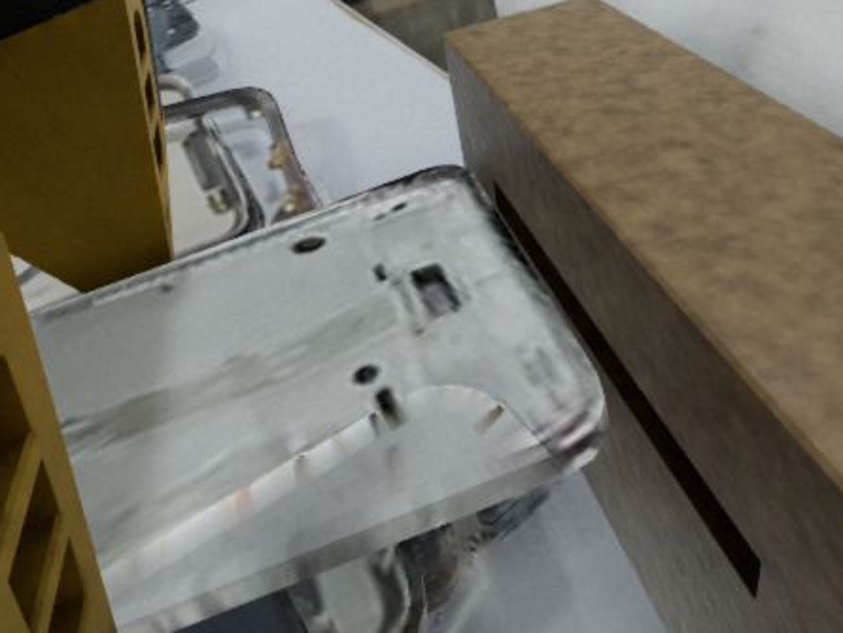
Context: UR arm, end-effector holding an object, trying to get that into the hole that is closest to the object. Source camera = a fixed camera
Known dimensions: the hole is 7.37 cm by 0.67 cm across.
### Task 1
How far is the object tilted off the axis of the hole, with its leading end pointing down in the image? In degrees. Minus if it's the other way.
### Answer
-3
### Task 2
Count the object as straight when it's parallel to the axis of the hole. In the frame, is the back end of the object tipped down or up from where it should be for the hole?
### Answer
down
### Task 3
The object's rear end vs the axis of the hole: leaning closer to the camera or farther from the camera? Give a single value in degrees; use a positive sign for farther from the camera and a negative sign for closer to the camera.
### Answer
+5
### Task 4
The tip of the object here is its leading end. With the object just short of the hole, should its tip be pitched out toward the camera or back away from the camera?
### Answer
Back away from the camera
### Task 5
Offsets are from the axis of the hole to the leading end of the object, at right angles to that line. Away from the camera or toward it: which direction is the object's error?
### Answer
Away from the camera.
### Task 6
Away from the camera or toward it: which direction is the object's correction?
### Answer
Toward the camera.
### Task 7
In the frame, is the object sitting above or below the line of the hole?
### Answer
Above
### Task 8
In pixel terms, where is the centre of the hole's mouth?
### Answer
[584, 324]
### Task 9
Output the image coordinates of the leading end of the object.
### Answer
[526, 265]
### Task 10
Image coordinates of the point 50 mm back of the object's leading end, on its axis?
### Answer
[235, 375]
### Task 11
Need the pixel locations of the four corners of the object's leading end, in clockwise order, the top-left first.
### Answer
[467, 163], [614, 400], [619, 425], [472, 183]
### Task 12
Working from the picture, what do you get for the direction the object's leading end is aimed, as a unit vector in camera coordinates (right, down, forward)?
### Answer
[0.94, -0.35, 0.05]
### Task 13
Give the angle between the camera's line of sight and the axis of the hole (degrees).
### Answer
74°
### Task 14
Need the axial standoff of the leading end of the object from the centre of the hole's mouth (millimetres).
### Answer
1.1 mm
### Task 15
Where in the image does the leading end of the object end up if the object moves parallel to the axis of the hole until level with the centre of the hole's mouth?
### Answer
[532, 263]
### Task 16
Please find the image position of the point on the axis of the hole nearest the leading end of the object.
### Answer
[576, 327]
